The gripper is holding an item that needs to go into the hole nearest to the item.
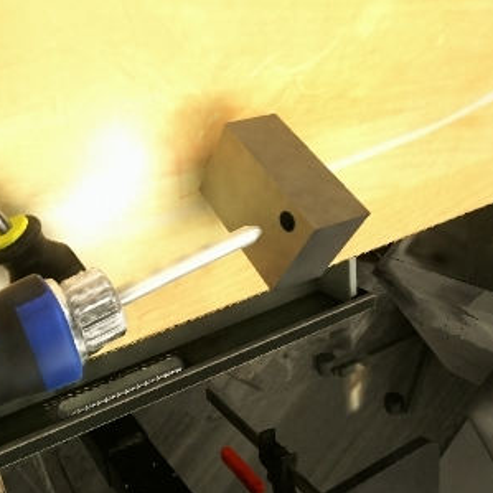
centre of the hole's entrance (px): [287, 221]
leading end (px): [258, 230]
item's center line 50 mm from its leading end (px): [132, 287]
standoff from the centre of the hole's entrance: 15.4 mm
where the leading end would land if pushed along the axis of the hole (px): [293, 220]

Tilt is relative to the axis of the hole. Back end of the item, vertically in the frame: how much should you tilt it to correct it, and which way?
8°, up

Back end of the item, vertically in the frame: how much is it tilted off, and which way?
8°, down

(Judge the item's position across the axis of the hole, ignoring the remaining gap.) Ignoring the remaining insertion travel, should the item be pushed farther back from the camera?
Yes.

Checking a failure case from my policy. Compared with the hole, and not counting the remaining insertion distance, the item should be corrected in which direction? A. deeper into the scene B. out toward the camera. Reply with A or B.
A

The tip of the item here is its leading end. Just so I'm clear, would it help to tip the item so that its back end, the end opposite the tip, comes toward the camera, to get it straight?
Yes

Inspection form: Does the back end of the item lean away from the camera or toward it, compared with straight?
The back end leans 8° away from the camera.
